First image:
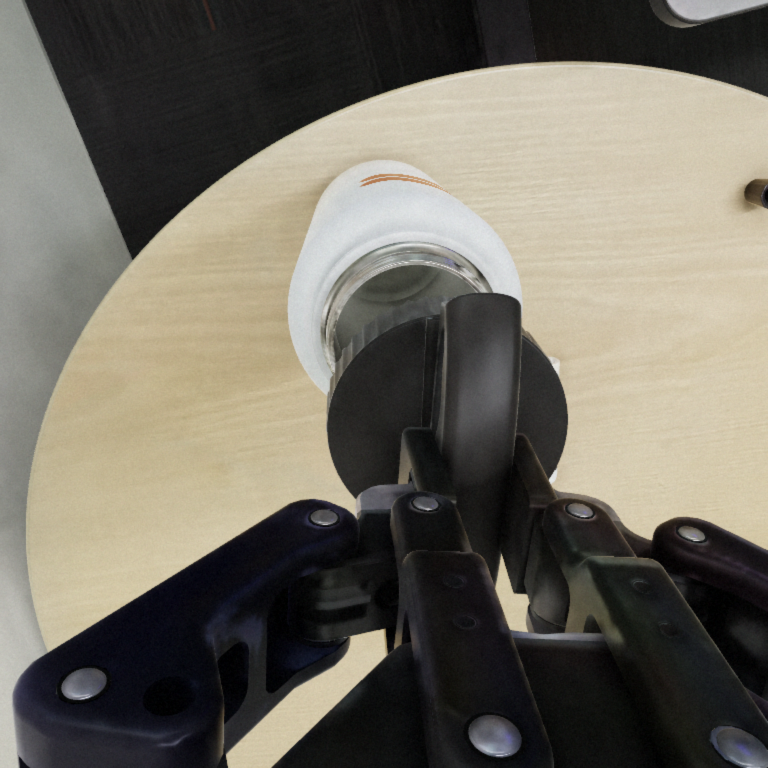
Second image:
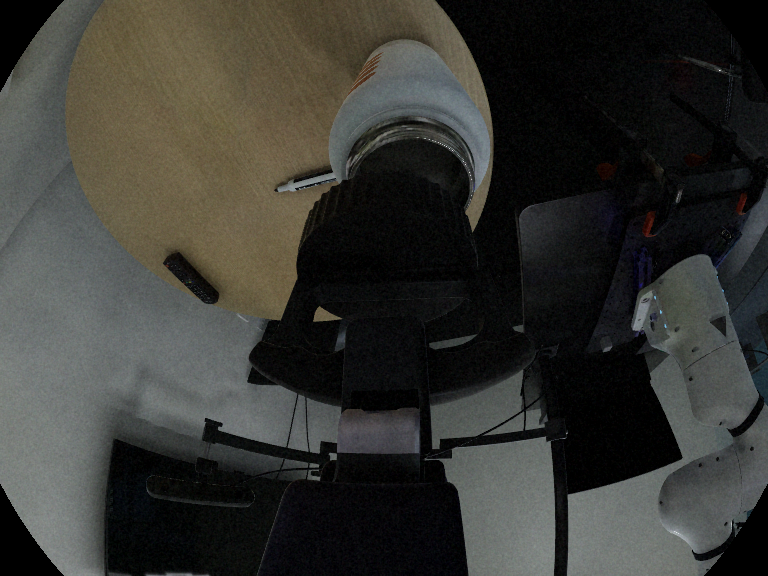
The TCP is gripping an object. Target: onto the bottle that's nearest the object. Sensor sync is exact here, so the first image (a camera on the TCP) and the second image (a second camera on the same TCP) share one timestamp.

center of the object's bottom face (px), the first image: (440, 404)
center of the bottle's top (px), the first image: (414, 345)
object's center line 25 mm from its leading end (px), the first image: (450, 437)
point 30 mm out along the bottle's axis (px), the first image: (423, 376)
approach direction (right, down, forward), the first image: [-0.05, -0.36, 0.93]
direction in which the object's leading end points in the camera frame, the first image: [-0.04, -0.34, 0.94]
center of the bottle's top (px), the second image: (411, 192)
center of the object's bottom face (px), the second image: (387, 242)
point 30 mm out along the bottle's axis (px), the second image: (413, 238)
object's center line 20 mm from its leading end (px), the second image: (387, 280)
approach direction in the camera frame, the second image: [0.04, -0.81, 0.59]
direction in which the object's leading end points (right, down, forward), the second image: [0.02, -0.80, 0.60]
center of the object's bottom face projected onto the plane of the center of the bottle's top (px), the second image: (389, 205)
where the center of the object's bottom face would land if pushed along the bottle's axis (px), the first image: (430, 375)
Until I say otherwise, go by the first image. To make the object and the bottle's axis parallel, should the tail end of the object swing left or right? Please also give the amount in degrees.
0°
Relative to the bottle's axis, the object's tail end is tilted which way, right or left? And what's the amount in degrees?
0°
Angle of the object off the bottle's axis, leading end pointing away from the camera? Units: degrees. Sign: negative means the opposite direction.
1
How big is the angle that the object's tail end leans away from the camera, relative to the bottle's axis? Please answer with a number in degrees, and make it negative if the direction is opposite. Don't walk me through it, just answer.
-1
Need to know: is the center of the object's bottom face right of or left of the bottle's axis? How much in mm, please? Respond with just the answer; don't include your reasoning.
2.4 mm right
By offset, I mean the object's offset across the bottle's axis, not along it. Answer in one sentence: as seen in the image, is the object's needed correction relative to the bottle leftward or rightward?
Its needed correction is leftward.
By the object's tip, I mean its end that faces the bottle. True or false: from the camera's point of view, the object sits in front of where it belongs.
False
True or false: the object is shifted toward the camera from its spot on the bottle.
False
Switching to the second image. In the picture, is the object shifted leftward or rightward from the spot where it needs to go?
It's shifted leftward.
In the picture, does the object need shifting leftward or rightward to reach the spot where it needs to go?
It needs shifting rightward.
